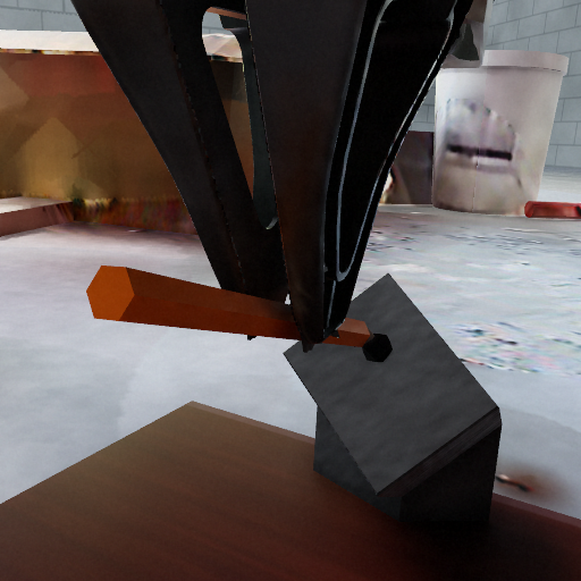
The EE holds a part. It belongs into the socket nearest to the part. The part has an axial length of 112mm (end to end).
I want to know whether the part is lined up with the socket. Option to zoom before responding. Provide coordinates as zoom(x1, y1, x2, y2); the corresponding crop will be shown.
zoom(310, 250, 430, 370)
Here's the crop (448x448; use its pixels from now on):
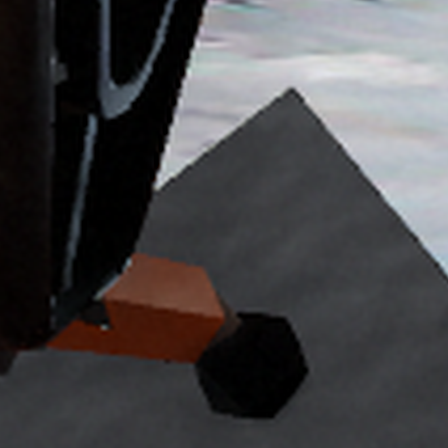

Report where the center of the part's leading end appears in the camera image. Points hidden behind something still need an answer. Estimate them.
(244, 324)

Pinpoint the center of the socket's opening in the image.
(249, 365)

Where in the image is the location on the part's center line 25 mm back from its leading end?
(135, 306)

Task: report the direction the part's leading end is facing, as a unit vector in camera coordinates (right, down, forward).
[0.42, 0.12, 0.90]

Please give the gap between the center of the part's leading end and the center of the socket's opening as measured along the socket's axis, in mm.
15 mm

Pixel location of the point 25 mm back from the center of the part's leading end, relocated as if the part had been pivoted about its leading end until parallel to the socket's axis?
(168, 236)

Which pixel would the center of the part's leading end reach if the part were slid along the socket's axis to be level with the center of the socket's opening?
(280, 368)

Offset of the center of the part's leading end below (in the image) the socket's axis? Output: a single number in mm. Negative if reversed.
0

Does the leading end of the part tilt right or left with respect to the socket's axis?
right

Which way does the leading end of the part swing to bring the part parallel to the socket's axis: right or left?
left

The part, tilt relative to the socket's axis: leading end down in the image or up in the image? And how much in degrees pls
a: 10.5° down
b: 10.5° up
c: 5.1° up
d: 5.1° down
b

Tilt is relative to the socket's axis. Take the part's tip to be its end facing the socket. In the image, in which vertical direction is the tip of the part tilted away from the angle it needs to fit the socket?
Up

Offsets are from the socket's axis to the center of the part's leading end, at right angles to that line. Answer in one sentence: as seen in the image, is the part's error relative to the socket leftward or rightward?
Its error is rightward.

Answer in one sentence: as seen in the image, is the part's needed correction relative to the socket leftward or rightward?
Its needed correction is leftward.
